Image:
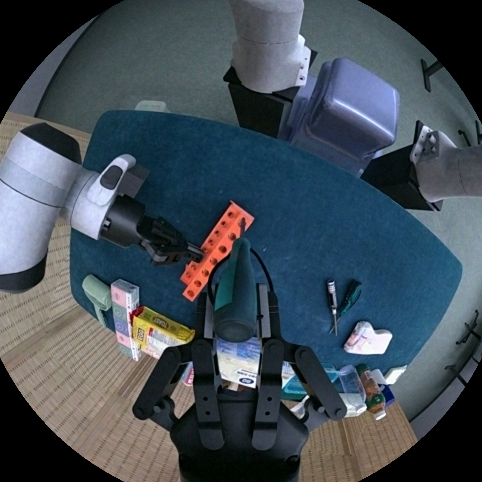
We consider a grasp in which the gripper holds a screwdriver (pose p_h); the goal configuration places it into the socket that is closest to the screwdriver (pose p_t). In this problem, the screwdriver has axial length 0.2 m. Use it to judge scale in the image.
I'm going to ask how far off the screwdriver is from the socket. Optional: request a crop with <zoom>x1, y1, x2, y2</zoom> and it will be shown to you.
<zoom>200, 170, 300, 270</zoom>
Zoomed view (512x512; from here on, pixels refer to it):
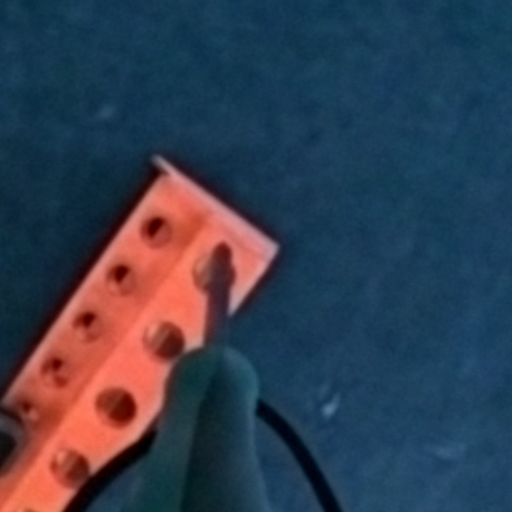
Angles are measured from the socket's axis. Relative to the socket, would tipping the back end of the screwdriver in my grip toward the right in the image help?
No
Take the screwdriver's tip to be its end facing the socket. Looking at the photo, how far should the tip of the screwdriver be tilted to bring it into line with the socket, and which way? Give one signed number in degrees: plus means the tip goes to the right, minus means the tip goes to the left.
4°
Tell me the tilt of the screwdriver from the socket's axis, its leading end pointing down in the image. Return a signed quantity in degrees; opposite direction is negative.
-14
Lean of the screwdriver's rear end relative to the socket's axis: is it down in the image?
yes
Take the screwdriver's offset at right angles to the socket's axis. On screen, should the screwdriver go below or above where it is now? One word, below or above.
below
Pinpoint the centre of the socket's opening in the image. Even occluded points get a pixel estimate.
(213, 275)
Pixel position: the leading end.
(223, 244)
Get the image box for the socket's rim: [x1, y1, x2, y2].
[192, 254, 234, 296]
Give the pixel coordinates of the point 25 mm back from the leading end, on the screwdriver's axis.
(220, 272)
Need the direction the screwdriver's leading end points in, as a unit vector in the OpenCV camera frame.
[0.04, -0.41, 0.91]
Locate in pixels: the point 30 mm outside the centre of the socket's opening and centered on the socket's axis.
(202, 285)
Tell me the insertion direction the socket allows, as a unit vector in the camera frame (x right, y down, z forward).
[0.10, -0.18, 0.98]
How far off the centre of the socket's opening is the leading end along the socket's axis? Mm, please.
Unclear when looking along the axis: probably 0 to 11 mm. A look from the side would settle it.
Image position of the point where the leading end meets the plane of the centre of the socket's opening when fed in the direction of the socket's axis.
(224, 243)
